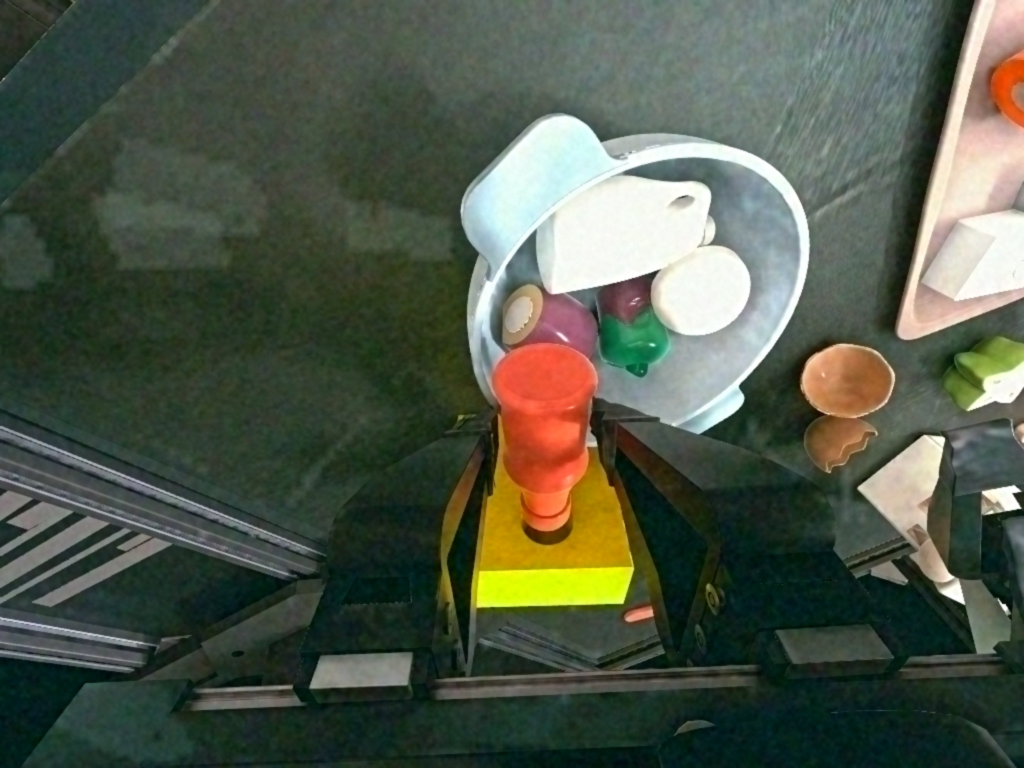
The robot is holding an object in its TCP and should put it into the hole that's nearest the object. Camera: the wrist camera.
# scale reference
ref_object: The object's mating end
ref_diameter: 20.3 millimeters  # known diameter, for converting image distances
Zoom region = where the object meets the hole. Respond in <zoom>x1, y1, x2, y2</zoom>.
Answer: <zoom>420, 350, 660, 590</zoom>
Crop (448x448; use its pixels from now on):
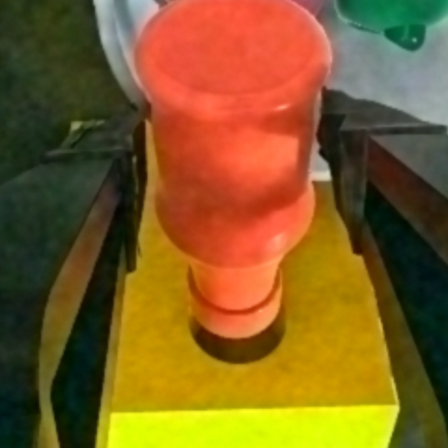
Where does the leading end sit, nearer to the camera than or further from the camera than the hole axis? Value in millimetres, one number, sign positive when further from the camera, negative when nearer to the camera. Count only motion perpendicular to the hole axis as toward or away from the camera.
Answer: -1.9
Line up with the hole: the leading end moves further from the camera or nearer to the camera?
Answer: Further
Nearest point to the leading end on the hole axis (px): (237, 291)
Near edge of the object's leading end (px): (234, 341)
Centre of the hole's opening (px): (237, 316)
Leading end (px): (234, 299)
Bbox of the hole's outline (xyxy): [187, 274, 286, 363]
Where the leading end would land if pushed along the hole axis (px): (234, 324)
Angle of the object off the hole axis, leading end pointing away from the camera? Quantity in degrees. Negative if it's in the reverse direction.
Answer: -1
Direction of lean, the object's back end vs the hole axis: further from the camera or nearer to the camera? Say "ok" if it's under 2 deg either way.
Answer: ok
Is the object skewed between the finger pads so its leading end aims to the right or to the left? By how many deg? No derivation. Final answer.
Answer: Right, 1 deg
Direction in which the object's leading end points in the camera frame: [0.06, 0.75, 0.66]
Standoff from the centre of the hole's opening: 10.8 mm
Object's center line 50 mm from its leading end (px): (232, 146)
